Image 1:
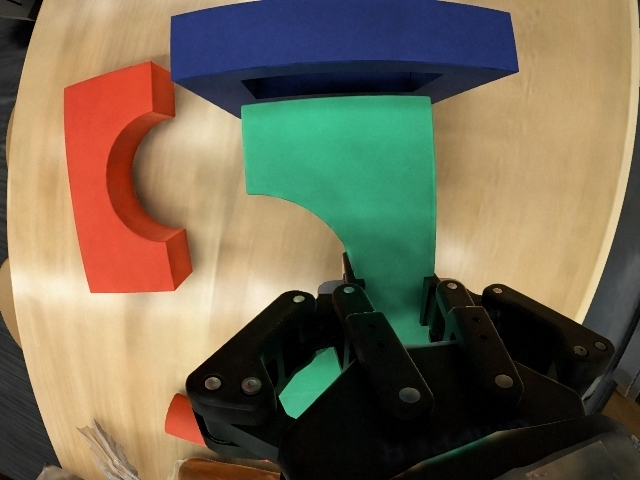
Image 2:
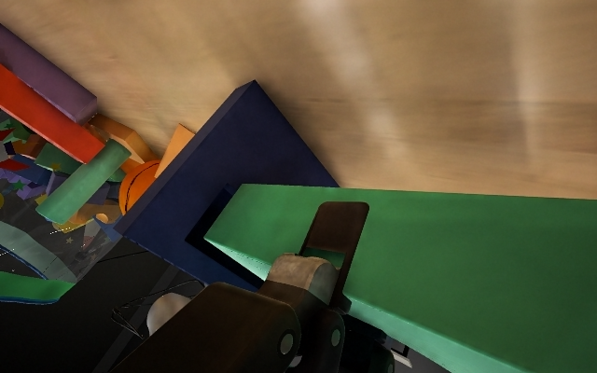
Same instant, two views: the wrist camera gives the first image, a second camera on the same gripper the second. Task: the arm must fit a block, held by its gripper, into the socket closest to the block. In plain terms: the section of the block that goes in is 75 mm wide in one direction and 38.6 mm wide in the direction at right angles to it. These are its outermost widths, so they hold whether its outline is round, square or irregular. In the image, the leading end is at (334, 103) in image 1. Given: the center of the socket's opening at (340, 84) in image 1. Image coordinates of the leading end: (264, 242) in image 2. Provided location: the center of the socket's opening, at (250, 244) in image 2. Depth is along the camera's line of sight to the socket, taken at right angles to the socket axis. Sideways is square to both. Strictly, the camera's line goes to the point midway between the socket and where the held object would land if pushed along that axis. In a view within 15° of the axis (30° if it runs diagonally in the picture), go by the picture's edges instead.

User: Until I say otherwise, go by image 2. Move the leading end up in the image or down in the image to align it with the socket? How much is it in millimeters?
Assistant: Down, 3.3 mm
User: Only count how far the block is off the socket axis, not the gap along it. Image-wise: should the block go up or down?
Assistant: Down
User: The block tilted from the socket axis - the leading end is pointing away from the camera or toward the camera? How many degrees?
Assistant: 0°
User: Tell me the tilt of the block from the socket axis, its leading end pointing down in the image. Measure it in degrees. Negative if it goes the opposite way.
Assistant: 0
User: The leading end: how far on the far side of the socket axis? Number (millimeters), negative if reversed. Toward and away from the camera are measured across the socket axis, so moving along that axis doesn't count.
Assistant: +4.1
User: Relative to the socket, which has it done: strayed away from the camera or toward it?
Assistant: away
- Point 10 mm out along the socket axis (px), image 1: (342, 106)
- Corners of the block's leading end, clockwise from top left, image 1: (240, 102), (431, 94), (404, 108), (255, 115)
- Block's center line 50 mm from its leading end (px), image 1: (341, 215)
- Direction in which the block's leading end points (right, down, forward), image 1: [-0.07, -0.97, -0.24]
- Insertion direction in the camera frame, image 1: [-0.07, -0.97, -0.24]
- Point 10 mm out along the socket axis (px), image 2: (259, 246)
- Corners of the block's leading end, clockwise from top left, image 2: (241, 183), (309, 246), (283, 294), (201, 237)
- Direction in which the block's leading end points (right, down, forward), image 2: [-0.67, -0.02, 0.74]
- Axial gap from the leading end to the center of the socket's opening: 7.7 mm
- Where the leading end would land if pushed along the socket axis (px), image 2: (257, 240)
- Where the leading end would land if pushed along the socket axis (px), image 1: (332, 86)
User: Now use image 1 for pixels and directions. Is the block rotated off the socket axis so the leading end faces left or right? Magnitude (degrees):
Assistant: 0°
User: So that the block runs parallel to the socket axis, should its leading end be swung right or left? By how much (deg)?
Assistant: 0°
